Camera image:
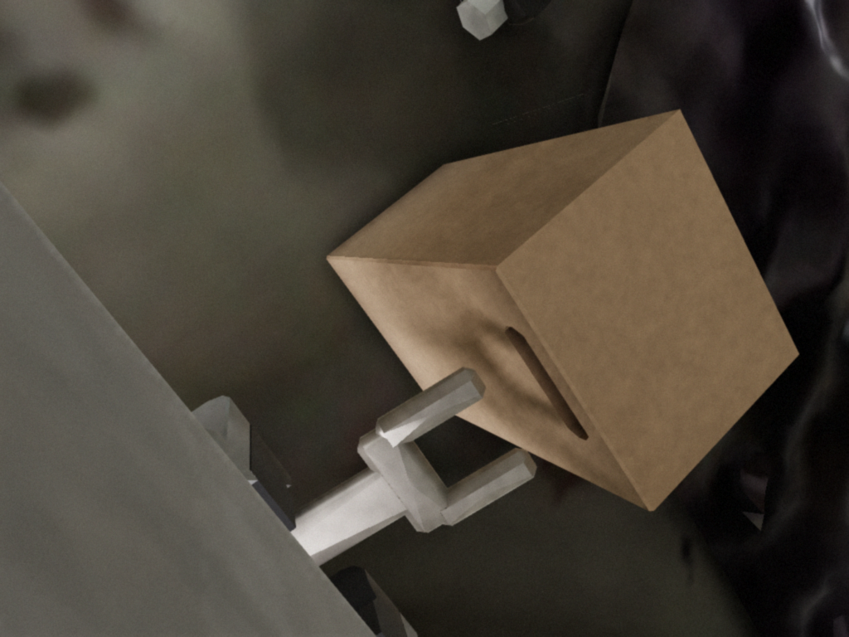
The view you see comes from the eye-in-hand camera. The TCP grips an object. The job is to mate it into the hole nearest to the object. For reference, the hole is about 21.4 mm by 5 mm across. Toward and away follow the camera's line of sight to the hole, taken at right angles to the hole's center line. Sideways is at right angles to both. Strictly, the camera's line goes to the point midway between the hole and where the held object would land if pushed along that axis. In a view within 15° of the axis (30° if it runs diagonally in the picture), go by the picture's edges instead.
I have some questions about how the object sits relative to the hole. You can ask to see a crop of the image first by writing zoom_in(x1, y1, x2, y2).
zoom_in(200, 177, 660, 637)
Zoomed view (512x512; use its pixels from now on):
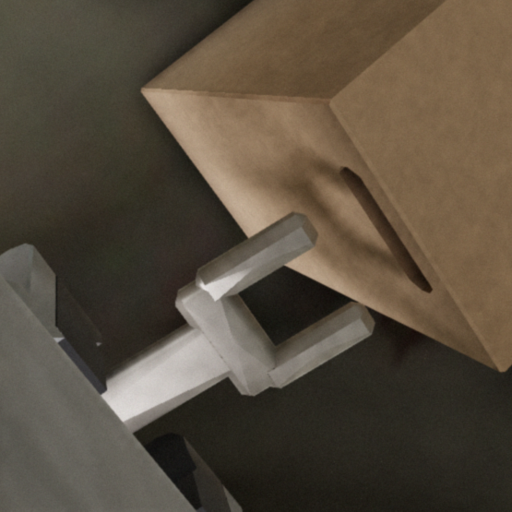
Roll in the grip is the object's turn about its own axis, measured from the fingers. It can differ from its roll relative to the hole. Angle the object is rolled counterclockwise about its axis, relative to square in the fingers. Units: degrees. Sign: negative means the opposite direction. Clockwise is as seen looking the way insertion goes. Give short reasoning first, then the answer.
Across its leading end, its midline runs from (302, 208) to (378, 327)
Square in the fingers, that would run from (302, 207) to (378, 327)
So it's rolled about 0°
Answer: 0
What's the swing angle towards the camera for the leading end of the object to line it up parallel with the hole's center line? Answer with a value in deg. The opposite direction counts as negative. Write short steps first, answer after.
If it were straight, the object would be seen about 75° from end-on
It's seen about 92° from end-on
Its back end leans 92 - 75 = 17° away from the camera, so its leading end points towards the camera
Answer: -17
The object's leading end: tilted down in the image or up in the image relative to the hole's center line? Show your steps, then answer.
Leading end at (341, 269)
30 mm back along its center line: (139, 391)
If it were straight, that would be at (157, 443)
The difference has a component of 53.1 px up in the image
At about 8.38 px/mm, that's 53.1 / 8.38 = 6.3 mm
Its back end leans asin(6.3 / 30) = 12° that way, so its leading end points down in the image
Answer: down
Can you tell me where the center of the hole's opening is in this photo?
(386, 231)
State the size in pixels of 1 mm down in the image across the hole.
8.0
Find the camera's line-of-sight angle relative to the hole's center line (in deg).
71 degrees
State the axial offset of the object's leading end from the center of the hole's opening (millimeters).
7.7 mm
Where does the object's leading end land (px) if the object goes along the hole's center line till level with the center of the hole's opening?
(384, 229)
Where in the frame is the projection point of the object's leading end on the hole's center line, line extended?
(343, 271)
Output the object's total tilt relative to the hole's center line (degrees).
21 degrees
